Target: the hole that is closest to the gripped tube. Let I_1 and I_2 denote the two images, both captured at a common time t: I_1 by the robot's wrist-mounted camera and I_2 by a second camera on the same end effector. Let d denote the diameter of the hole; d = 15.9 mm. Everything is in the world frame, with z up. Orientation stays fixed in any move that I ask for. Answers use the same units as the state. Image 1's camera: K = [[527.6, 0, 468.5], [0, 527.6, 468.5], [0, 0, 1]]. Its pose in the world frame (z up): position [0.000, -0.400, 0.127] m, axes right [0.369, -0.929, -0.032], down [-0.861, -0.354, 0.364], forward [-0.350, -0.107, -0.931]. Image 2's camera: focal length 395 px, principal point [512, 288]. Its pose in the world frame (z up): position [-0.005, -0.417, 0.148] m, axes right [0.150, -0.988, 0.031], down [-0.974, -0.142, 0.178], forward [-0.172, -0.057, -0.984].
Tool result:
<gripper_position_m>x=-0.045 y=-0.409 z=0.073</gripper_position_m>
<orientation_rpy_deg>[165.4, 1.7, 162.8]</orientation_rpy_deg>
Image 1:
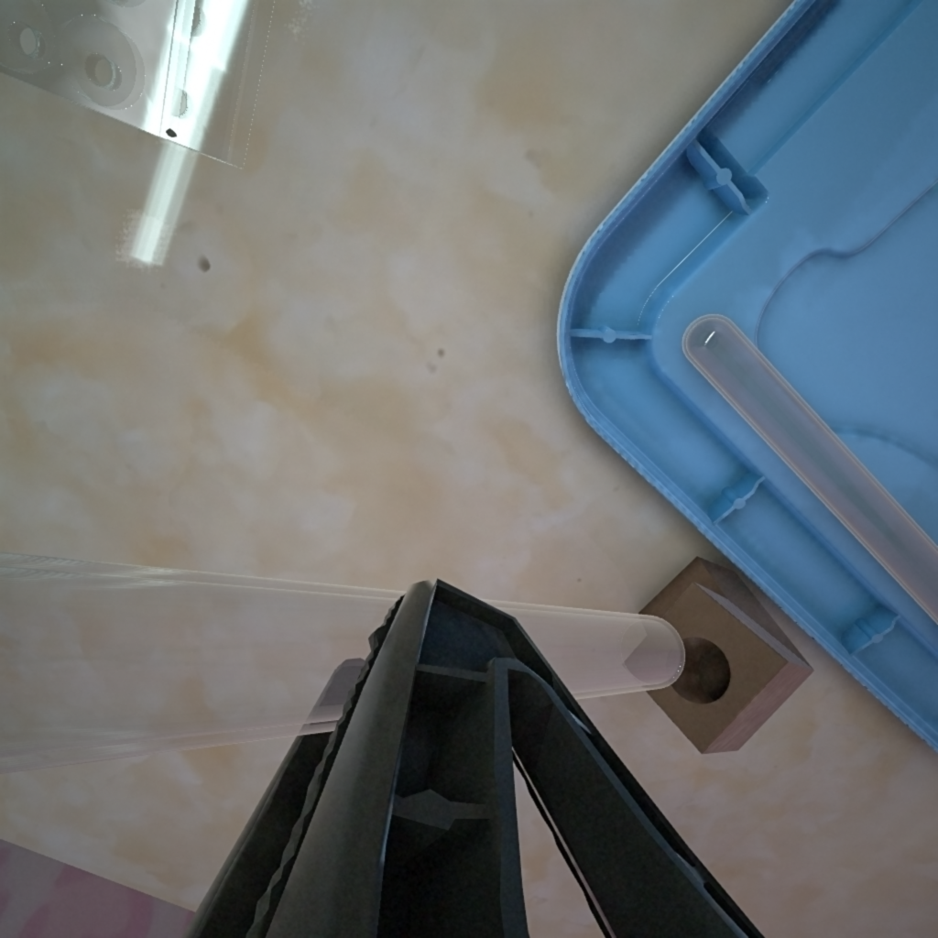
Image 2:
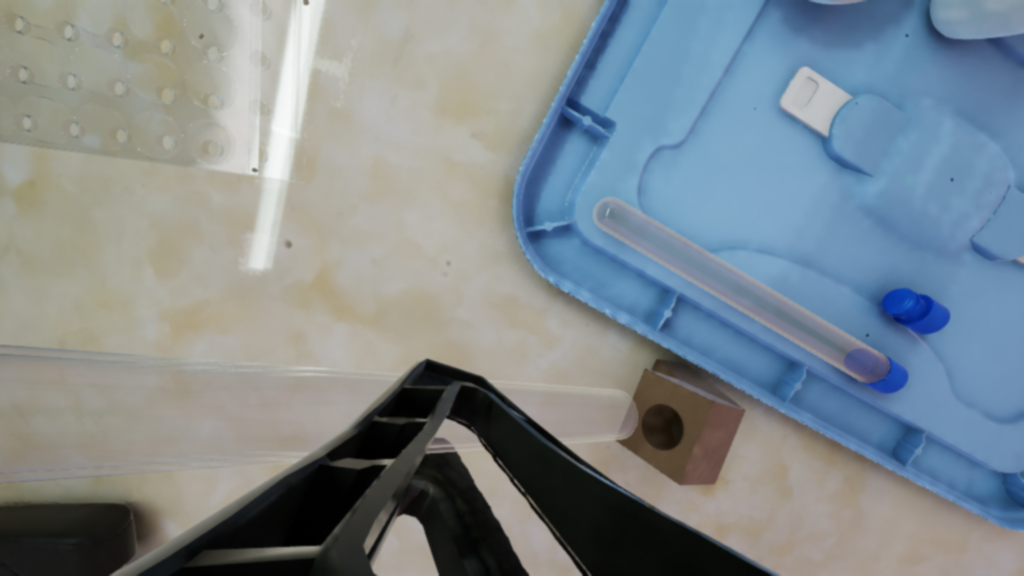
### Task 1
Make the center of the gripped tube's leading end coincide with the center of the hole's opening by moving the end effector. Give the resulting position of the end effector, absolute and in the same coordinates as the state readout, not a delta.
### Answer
x=-0.054 y=-0.432 z=0.059

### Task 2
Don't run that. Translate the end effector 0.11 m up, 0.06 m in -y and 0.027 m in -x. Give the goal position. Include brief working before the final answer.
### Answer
Now at x=-0.045 y=-0.409 z=0.073
Move by x=-0.027 y=-0.060 z=0.110
x: -0.045 - 0.027 = -0.072
y: -0.409 - 0.060 = -0.469
z: 0.073 + 0.110 = 0.183
So: x=-0.072 y=-0.469 z=0.183
